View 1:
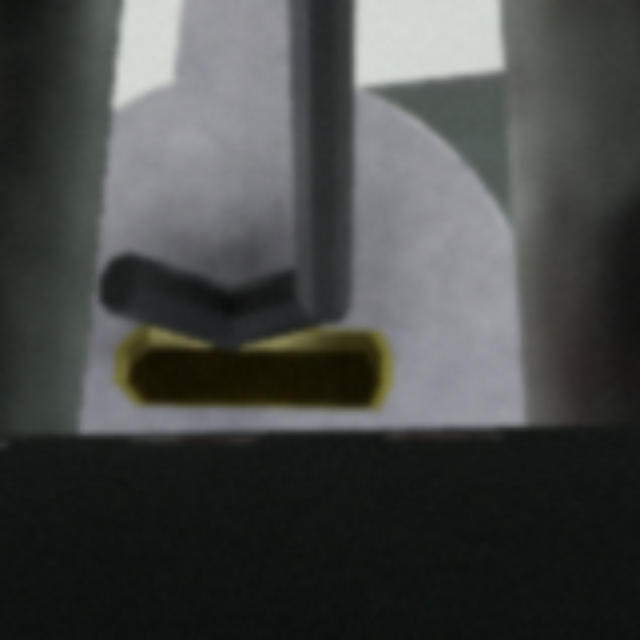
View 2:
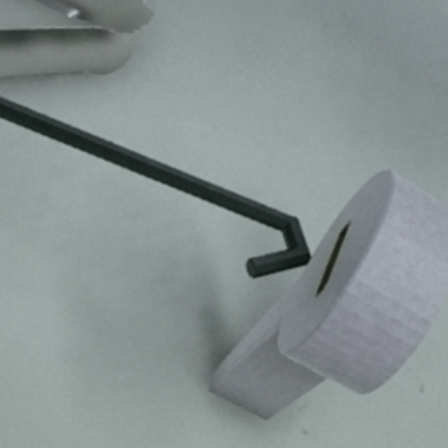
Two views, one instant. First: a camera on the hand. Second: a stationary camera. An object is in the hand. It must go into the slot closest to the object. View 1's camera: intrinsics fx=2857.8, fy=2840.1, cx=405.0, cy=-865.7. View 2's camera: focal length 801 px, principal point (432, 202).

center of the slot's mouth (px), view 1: (253, 367)
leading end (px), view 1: (233, 328)
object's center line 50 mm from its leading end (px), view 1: (215, 93)
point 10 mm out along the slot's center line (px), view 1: (255, 350)
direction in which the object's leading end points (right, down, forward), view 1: [-0.02, 0.66, 0.75]
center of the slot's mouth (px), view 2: (333, 258)
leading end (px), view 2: (310, 259)
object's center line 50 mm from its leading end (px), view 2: (107, 178)
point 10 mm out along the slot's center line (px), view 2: (297, 237)
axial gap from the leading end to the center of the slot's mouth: 4 mm
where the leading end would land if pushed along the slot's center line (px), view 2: (326, 268)
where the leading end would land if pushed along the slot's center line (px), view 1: (232, 335)
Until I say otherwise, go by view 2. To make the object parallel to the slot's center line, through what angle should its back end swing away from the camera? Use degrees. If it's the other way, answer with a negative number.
-6
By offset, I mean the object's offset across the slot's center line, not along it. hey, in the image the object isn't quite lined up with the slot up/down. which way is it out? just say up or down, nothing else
down
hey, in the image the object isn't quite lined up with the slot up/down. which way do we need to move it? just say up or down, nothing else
up
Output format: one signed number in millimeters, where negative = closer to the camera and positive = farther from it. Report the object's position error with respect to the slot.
1
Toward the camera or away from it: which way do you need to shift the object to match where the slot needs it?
Toward
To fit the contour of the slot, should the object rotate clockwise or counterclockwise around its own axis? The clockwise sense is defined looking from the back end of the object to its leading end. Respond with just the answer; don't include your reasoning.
clockwise
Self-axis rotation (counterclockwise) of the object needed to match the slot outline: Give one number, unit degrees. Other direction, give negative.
-3
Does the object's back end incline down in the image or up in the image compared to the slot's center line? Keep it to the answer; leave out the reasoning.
down
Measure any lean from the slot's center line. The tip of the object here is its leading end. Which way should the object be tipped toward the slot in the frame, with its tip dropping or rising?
dropping
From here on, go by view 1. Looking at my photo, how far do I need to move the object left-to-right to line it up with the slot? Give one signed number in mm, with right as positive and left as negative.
+2 mm
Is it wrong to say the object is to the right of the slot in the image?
Yes
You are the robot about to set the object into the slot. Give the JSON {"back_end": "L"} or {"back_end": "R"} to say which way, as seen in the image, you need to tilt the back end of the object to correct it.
{"back_end": "R"}
